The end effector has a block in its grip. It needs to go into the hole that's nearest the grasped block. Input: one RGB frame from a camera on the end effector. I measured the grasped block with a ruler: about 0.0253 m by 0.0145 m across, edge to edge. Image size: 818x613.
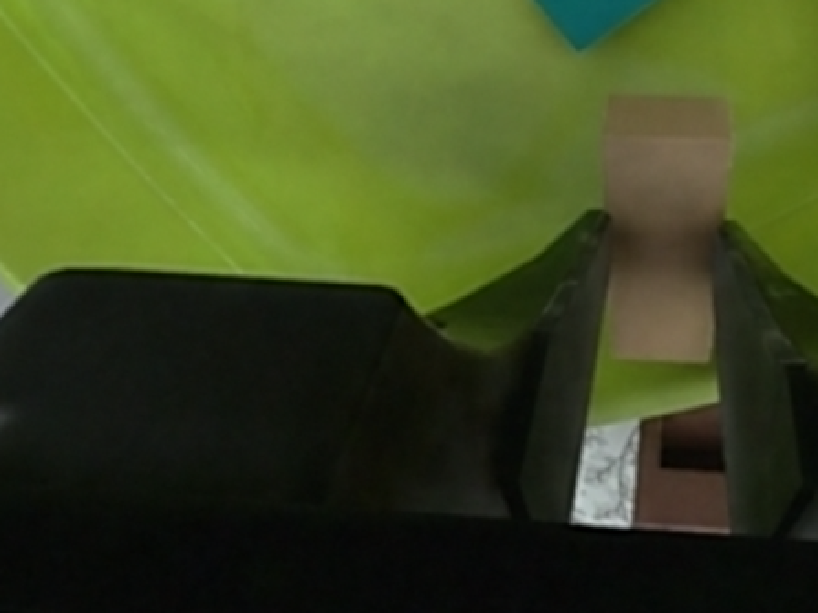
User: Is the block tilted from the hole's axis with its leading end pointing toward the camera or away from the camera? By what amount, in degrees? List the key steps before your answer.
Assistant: Leading end at (660, 337)
50 mm back along its center line: (665, 204)
If it were straight, that would be at (656, 225)
The difference has a component of 21.6 px away from the camera
At about 3.74 px/mm, that's 21.6 / 3.74 = 5.8 mm
Its rear end leans asin(5.8 / 50) = 7° that way, so its leading end points toward the camera
=> toward, 7°
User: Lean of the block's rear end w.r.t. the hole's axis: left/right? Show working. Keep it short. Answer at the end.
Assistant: Leading end at (660, 337)
50 mm back along its center line: (665, 204)
If it were straight, that would be at (656, 225)
The difference has a component of 7.7 px right
At about 4.62 px/mm, that's 7.7 / 4.62 = 1.7 mm
Its rear end leans asin(1.7 / 50) = 2° that way, so its leading end points left
=> right
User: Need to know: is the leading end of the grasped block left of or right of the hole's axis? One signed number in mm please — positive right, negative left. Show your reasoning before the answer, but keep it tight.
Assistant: Leading end at (660, 337), hole at (698, 445)
Gap along the axis ≈ 71.0 mm
Pushed straight in, it lands at (664, 437)
Its miss has a component of 33.5 px left
Scale that way ≈ 2.97 px/mm
Offset = 33.5 / 2.97 = 11.3 mm
=> -11.3
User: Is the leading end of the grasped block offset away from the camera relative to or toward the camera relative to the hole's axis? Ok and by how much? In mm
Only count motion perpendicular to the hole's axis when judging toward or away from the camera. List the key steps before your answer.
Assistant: Leading end at (660, 337), hole at (698, 445)
Gap along the axis ≈ 71.0 mm
Pushed straight in, it lands at (664, 437)
Its miss has a component of 6.2 px away from the camera
Scale that way ≈ 3.1 px/mm
Offset = 6.2 / 3.1 = 2.0 mm
=> away, 2.0 mm
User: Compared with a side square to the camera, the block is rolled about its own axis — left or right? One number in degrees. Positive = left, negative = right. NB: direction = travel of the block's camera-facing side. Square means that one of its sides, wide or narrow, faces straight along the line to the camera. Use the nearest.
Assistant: 0
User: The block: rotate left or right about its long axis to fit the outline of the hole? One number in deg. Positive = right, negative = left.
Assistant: -1
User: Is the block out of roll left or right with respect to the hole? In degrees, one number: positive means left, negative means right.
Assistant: -1
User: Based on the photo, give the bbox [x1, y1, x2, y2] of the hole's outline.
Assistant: [656, 417, 739, 474]
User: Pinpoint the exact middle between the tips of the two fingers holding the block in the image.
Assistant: (665, 202)
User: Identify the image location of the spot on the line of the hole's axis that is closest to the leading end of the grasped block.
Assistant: (703, 345)
